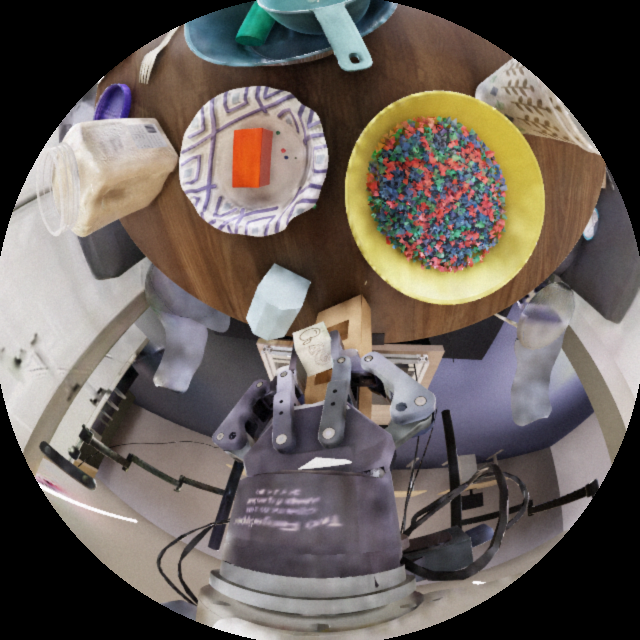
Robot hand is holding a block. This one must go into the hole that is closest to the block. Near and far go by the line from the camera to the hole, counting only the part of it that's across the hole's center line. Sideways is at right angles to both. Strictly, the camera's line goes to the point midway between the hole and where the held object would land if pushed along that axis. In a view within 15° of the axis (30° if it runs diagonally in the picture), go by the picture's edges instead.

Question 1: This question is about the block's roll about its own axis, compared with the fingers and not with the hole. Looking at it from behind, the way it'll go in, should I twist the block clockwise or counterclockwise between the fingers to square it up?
clockwise

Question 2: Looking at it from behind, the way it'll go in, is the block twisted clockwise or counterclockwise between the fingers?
counterclockwise

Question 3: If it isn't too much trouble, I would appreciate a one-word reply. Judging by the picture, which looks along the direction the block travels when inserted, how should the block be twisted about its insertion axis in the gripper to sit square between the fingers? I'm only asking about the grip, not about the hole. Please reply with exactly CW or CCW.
CW

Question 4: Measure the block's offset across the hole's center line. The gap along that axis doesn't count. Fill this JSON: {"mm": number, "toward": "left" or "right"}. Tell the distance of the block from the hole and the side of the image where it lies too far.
{"mm": 2, "toward": "left"}

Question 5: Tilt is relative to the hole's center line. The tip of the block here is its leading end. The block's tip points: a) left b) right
a

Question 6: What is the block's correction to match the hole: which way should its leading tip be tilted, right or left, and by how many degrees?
Right, 15 degrees

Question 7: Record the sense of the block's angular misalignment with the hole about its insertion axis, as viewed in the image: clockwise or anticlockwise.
anticlockwise

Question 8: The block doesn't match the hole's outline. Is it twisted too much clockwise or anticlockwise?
anticlockwise
